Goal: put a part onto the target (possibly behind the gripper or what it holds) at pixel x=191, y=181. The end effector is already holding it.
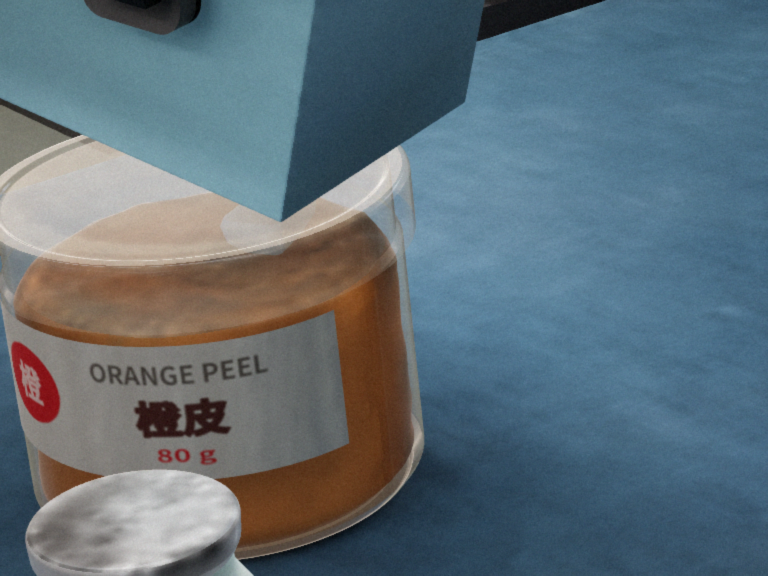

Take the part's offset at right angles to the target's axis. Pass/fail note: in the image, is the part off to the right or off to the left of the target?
Off to the right
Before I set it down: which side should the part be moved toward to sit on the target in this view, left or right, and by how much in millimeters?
Left, 9.7 millimeters
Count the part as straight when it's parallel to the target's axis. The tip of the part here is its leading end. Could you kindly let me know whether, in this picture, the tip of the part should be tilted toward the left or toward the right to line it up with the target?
The tip should be tilted toward the right.
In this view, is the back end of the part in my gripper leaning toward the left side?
No
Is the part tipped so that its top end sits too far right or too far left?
right
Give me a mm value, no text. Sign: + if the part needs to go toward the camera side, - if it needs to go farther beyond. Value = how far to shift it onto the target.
13.8
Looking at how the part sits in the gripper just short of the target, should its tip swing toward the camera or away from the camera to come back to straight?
Its tip should swing 9° toward the camera.
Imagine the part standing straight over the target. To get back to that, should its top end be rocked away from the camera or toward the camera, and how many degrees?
Away from the camera, 9 degrees.
